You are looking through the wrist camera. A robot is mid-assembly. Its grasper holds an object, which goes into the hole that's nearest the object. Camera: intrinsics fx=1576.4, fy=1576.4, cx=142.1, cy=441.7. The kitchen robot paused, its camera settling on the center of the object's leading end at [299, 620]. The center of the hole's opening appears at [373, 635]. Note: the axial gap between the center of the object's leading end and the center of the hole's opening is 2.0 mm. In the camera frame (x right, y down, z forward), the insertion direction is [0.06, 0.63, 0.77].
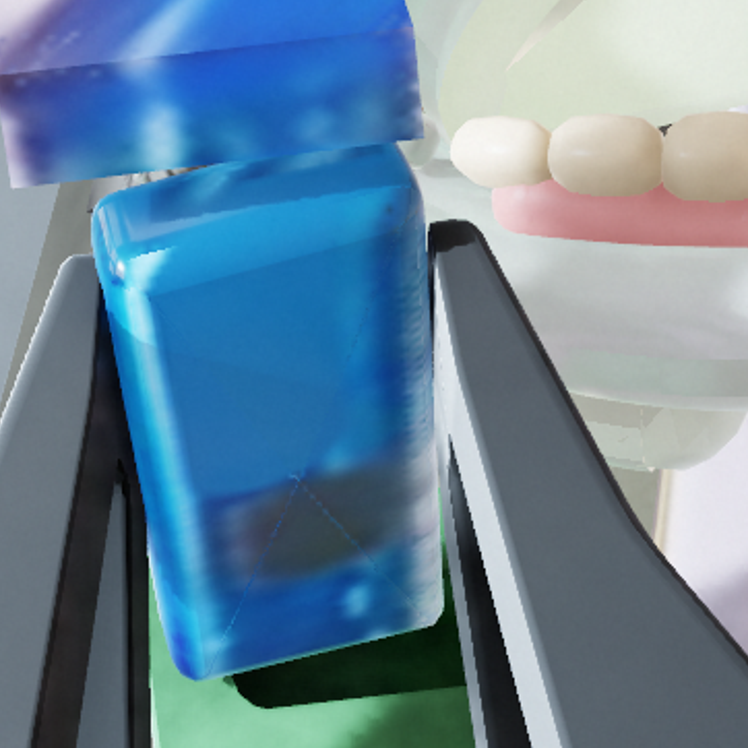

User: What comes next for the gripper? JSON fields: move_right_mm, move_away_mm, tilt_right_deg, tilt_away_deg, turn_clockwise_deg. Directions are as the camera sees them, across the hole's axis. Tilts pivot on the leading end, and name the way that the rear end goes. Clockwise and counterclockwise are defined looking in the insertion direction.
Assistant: {"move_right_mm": 6.9, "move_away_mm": 0.4, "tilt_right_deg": 1, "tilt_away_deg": 0, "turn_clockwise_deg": 7}
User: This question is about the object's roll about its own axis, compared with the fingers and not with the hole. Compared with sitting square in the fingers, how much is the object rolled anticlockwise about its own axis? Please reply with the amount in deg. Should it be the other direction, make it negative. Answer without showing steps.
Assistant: +13
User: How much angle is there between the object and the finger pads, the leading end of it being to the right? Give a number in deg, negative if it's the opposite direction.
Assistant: -4
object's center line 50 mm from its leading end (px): [297, 217]
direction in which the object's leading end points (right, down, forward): [0.08, 0.64, 0.76]
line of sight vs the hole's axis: 33 deg
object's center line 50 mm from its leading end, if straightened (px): [314, 220]
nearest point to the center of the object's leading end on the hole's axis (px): [375, 623]
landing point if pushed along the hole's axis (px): [299, 632]
